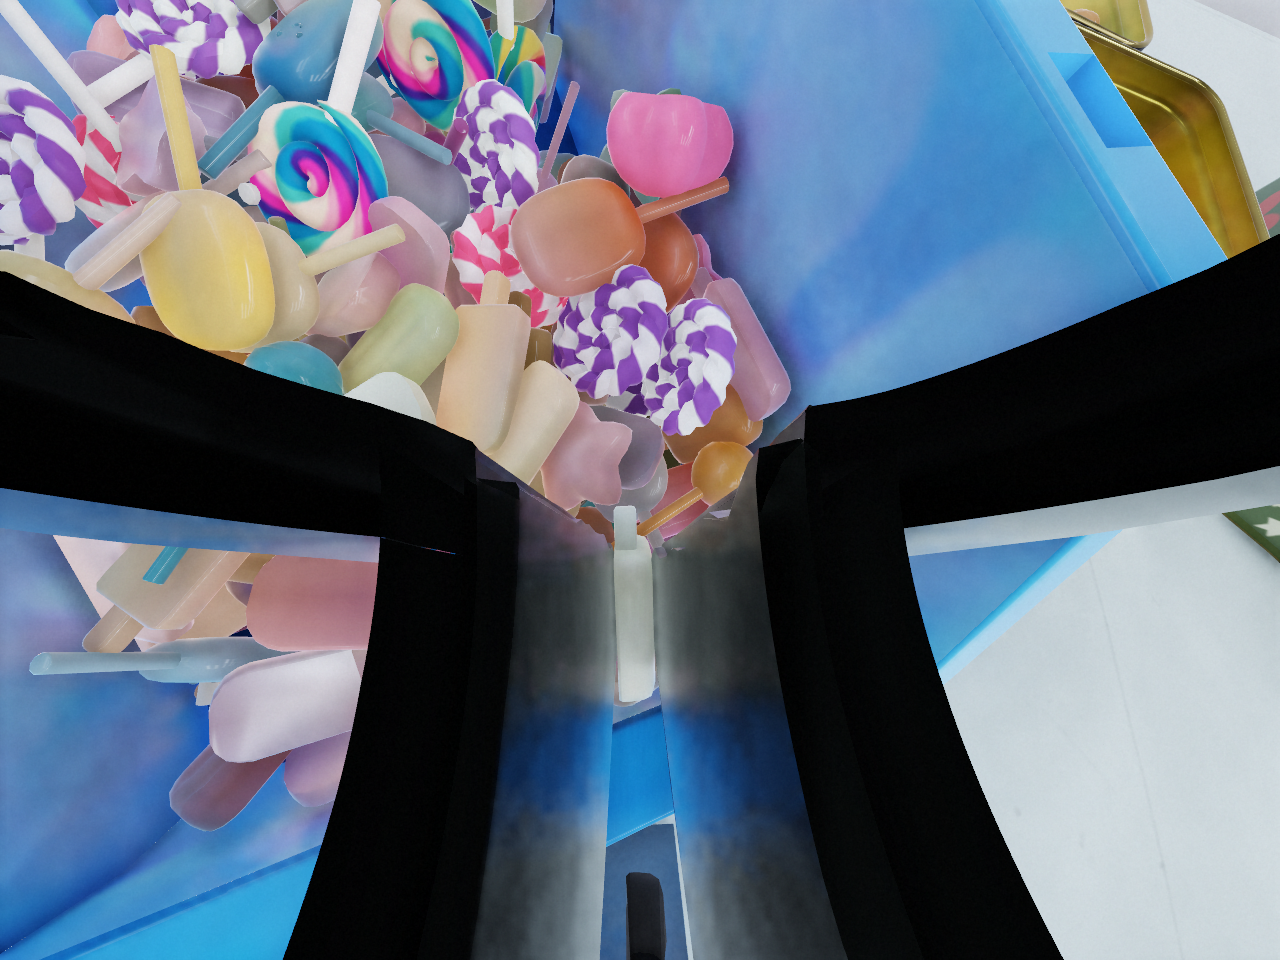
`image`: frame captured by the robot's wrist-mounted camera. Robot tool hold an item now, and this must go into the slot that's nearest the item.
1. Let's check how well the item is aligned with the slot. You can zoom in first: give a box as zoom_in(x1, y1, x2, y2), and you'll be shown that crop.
zoom_in(390, 260, 1090, 960)
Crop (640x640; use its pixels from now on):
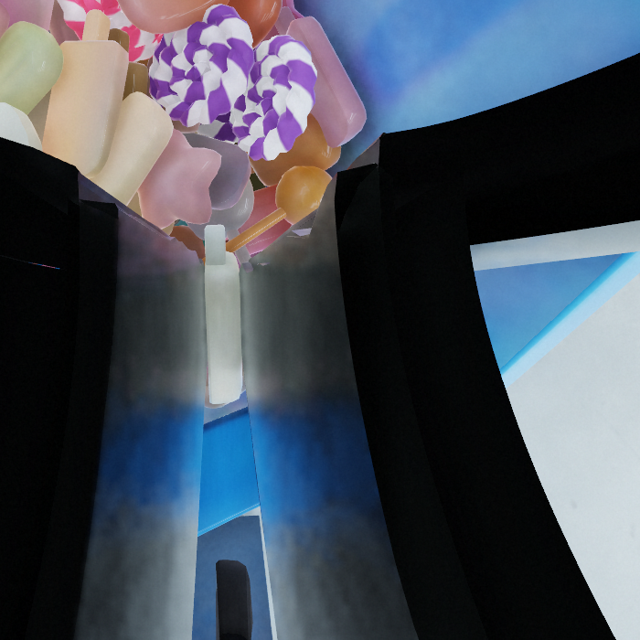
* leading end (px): (225, 389)
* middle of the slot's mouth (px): (233, 601)
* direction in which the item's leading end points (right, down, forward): [0.02, 0.97, 0.24]
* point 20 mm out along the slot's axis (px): (230, 513)
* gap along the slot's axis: 37.8 mm
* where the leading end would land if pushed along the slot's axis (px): (231, 549)
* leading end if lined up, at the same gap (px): (226, 426)
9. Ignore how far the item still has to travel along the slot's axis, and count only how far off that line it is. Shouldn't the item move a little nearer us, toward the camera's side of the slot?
Yes
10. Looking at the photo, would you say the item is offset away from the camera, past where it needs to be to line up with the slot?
Yes
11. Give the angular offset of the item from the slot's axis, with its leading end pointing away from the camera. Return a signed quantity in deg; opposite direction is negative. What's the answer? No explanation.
2
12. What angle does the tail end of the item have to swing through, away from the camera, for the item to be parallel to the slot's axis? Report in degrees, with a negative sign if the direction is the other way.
2
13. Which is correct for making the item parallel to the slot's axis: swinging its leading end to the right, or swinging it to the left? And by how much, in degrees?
right, 1 deg
